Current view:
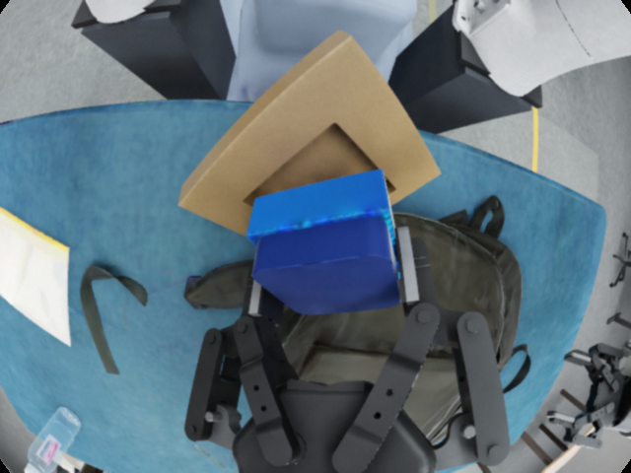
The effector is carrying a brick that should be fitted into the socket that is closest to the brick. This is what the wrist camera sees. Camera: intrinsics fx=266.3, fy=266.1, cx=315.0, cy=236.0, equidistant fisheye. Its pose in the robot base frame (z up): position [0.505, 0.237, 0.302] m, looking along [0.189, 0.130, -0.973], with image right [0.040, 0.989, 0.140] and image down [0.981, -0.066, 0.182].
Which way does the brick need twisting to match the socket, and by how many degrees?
Counterclockwise, 19°

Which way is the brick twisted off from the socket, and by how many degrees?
Clockwise, 19°

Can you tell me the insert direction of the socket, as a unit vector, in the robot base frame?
[-0.68, -0.06, -0.73]

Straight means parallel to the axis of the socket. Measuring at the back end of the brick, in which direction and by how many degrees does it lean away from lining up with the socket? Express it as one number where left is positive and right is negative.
+14°

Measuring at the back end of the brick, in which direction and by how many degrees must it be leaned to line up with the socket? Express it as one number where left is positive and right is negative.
-14°
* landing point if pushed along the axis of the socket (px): (325, 193)

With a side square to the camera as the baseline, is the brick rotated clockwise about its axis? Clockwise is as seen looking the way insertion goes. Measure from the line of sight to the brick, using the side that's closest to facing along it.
no
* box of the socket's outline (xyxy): [242, 121, 396, 241]
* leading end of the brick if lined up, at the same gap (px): (333, 222)
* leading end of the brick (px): (334, 222)
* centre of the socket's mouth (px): (324, 193)
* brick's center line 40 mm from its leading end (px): (333, 291)
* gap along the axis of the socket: 22.4 mm

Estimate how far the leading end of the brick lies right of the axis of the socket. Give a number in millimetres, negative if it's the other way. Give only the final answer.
0.6
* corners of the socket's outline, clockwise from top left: (242, 201), (334, 121), (396, 189), (317, 241)

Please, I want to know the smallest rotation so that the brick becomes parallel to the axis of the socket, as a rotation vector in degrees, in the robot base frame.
[-10, -3, 9]

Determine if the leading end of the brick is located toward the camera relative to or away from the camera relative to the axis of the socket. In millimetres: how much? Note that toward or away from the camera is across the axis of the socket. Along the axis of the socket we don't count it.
away, 0.3 mm
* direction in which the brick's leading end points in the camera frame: [0.05, -0.83, 0.56]
